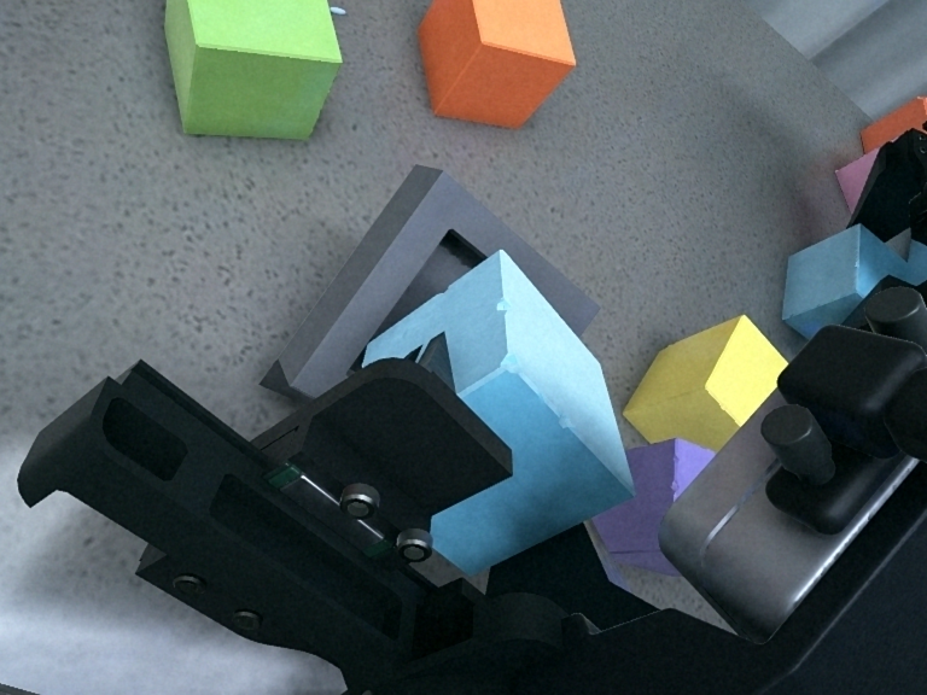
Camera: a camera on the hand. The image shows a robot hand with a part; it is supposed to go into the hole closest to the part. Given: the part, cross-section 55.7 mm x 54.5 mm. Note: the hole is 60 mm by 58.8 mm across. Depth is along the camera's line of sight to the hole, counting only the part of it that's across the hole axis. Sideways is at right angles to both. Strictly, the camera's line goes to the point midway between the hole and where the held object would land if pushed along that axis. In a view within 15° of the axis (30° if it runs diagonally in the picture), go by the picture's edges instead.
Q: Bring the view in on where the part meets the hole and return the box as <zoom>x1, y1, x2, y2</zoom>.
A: <zoom>240, 150, 610, 520</zoom>
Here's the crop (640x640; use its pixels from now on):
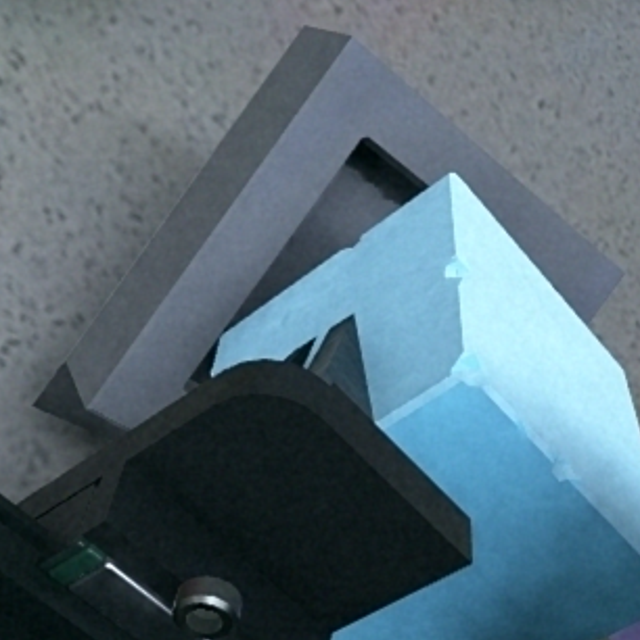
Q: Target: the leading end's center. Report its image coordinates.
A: (422, 352)
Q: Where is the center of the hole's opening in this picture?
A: (382, 337)
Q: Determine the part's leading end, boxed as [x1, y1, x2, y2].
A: [217, 168, 624, 501]
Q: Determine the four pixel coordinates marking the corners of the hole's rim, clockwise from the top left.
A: (364, 133), (560, 292), (397, 514), (180, 389)
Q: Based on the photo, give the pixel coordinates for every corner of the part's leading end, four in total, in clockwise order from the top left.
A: (217, 335), (453, 168), (624, 369), (398, 501)
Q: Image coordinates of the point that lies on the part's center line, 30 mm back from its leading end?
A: (425, 455)
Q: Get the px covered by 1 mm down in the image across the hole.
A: 4.9
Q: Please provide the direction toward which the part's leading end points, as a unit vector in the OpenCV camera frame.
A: [0.01, -0.57, 0.82]
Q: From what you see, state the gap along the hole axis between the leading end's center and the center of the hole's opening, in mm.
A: 16.3 mm
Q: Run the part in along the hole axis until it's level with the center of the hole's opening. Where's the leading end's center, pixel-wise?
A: (389, 326)
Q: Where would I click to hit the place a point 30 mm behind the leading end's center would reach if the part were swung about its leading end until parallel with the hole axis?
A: (498, 412)
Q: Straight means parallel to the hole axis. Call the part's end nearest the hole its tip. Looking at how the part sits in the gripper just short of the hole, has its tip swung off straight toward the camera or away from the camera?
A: Its tip has swung 8° away from the camera.
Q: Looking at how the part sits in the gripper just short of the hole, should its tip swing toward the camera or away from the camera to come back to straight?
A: Its tip should swing 8° toward the camera.
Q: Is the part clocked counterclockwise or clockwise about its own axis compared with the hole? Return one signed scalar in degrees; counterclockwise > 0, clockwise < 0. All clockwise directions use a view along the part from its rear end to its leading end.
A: -9
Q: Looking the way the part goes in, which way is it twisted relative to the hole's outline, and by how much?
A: Clockwise, 9°
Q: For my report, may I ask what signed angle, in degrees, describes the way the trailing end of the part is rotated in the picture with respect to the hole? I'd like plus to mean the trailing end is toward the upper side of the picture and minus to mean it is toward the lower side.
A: -26°
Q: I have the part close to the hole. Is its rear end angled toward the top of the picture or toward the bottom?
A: Bottom
